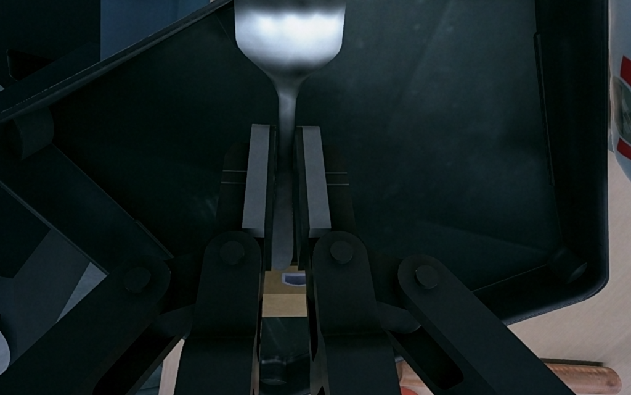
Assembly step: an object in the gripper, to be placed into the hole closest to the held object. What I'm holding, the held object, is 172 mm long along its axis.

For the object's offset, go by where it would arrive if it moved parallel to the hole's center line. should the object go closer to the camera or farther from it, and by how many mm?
farther from the camera, 4.9 mm
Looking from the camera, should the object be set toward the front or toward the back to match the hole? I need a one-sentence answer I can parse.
It should be set toward the back.
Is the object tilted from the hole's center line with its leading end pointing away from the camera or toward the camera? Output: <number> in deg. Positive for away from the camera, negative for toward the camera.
-0.4
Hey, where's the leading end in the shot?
[280, 268]
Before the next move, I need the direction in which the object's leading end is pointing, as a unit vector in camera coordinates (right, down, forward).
[-0.10, 0.57, 0.82]
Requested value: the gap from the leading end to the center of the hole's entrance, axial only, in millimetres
22.5
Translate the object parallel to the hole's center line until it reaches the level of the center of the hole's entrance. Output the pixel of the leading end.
[278, 285]
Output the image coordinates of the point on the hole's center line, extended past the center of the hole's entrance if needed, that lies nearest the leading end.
[301, 262]
